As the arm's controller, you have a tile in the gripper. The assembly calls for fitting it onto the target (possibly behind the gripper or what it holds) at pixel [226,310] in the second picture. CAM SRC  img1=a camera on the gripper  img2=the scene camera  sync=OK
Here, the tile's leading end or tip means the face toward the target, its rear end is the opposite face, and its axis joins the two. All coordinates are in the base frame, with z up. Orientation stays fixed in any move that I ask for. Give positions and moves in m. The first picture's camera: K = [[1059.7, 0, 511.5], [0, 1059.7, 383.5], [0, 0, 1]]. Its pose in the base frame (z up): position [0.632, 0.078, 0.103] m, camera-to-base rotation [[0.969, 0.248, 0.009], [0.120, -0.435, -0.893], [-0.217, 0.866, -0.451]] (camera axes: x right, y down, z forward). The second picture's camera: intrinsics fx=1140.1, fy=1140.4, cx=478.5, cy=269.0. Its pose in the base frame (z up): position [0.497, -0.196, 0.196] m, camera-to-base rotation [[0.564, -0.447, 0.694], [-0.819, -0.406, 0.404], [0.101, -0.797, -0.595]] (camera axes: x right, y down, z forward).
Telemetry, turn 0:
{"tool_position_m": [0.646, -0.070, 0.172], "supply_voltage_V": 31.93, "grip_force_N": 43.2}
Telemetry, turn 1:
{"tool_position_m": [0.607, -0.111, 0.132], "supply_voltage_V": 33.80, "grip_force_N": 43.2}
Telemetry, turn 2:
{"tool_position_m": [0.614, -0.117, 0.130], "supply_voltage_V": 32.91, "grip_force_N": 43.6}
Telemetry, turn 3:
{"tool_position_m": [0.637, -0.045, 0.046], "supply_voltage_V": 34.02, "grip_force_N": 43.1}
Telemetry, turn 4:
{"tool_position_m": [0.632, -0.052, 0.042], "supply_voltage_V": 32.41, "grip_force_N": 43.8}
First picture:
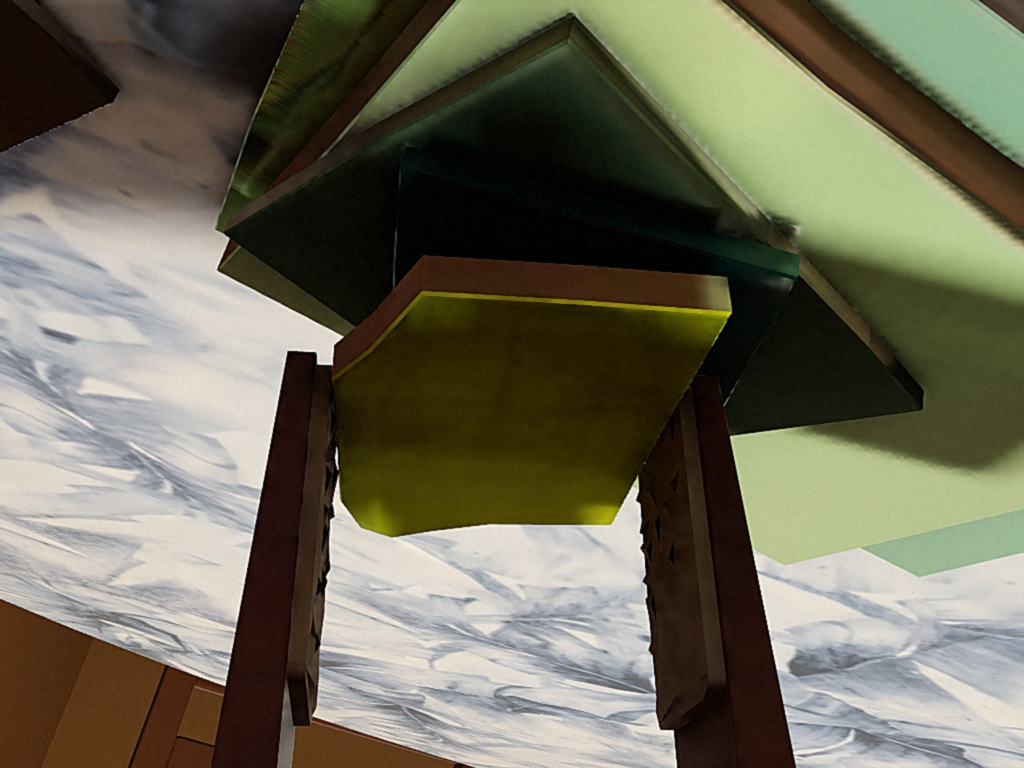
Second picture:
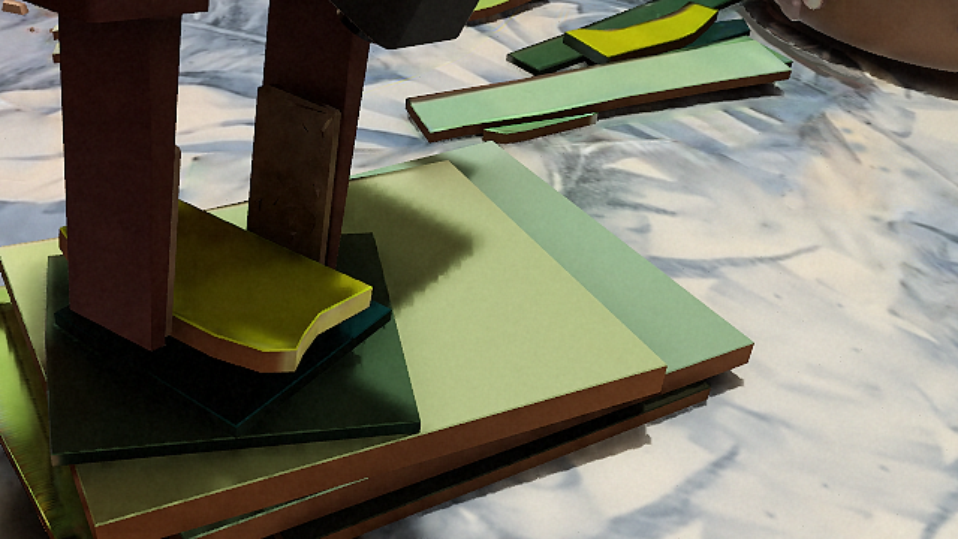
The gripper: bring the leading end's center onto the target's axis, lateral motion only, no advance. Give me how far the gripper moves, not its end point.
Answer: [0.008, 0.004, 0.000]

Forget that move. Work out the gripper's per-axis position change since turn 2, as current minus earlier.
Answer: [0.018, 0.065, -0.088]
